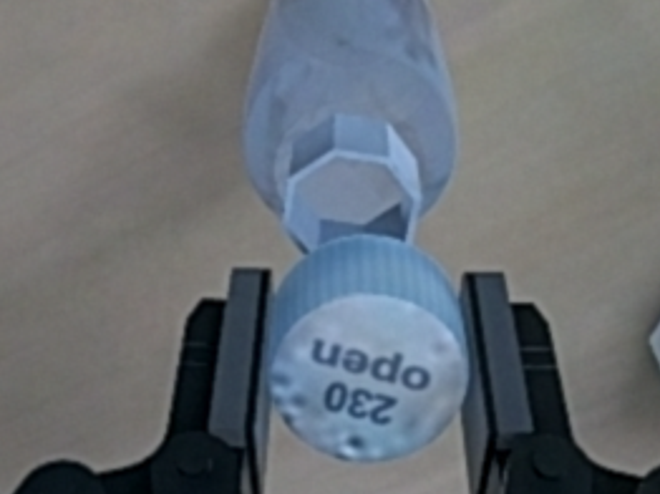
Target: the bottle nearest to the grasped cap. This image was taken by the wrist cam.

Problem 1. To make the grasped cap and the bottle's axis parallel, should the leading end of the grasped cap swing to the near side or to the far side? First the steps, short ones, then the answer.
If it were straight, the grasped cap would be seen about 34° from end-on
It's seen about 27° from end-on
Its back end leans 34 - 27 = 7° to the near side, so its leading end points to the far side
=> Near side
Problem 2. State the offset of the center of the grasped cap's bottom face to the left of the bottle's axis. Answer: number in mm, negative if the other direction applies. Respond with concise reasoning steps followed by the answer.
Leading end at [365, 320], bottle at [350, 213]
Gap along the axis ≈ 26.8 mm
Pushed straight on, it lands at [363, 246]
Its miss has a component of 11.9 px right
Scale that way ≈ 5.0 px/mm
Offset = 11.9 / 5.0 = 2.4 mm
=> -2.4
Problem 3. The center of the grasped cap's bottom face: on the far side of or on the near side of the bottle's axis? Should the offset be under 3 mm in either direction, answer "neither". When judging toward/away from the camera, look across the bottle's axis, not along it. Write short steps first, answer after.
Leading end at [365, 320], bottle at [350, 213]
Gap along the axis ≈ 26.8 mm
Pushed straight on, it lands at [363, 246]
Its miss has a component of 33.7 px to the far side
Scale that way ≈ 4.38 px/mm
Offset = 33.7 / 4.38 = 7.7 mm
=> Far side
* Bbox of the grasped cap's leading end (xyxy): [271, 232, 459, 400]
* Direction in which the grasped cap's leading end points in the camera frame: [-0.02, -0.30, 0.95]
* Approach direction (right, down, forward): [-0.01, -0.41, 0.91]
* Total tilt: 7°
